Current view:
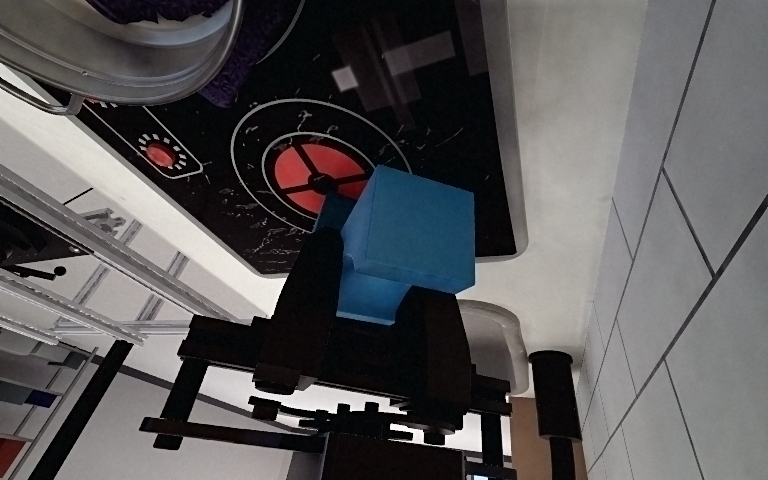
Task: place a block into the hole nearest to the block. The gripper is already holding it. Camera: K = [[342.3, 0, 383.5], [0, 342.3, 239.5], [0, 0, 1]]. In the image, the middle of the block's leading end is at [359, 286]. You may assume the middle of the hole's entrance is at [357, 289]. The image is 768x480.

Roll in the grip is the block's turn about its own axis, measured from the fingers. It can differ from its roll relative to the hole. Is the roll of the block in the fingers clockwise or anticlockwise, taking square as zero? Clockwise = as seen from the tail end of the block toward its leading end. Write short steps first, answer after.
Across its leading end, its midline runs from [325, 279] to [392, 292]
Square in the fingers, that would run from [325, 277] to [392, 294]
So it's rolled about 3° anticlockwise
So: anticlockwise
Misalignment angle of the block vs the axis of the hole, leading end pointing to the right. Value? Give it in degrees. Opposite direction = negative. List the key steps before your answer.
Leading end at [359, 286]
50 mm back along its center line: [407, 240]
If it were straight, that would be at [411, 218]
The difference has a component of 4.2 px to the left
At about 3.23 px/mm, that's 4.2 / 3.23 = 1.3 mm
Its tail end leans asin(1.3 / 50) = 1° that way, so its leading end points to the right
So: 1
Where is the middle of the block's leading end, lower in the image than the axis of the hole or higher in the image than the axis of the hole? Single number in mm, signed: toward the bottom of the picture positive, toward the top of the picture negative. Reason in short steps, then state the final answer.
Leading end at [359, 286], hole at [357, 289]
Gap along the axis ≈ 7.4 mm
Pushed straight in, it lands at [354, 293]
Its miss has a component of 3.9 px toward the bottom of the picture
Scale that way ≈ 2.16 px/mm
Offset = 3.9 / 2.16 = 1.8 mm
So: 1.8
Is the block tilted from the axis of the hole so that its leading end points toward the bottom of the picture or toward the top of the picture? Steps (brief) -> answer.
Leading end at [359, 286]
50 mm back along its center line: [407, 240]
If it were straight, that would be at [411, 218]
The difference has a component of 21.6 px toward the bottom of the picture
At about 2.85 px/mm, that's 21.6 / 2.85 = 7.6 mm
Its tail end leans asin(7.6 / 50) = 9° that way, so its leading end points toward the top of the picture
So: up
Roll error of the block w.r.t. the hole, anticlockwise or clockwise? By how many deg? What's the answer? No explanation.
anticlockwise, 5°
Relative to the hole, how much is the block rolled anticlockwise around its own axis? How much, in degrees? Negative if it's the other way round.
5
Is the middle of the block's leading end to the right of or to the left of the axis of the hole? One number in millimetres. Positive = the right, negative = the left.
-1.1
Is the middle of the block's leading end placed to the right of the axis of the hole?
no
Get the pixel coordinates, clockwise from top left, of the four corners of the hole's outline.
[327, 246], [397, 268], [389, 336], [308, 315]
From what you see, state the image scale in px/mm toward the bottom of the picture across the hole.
2.1
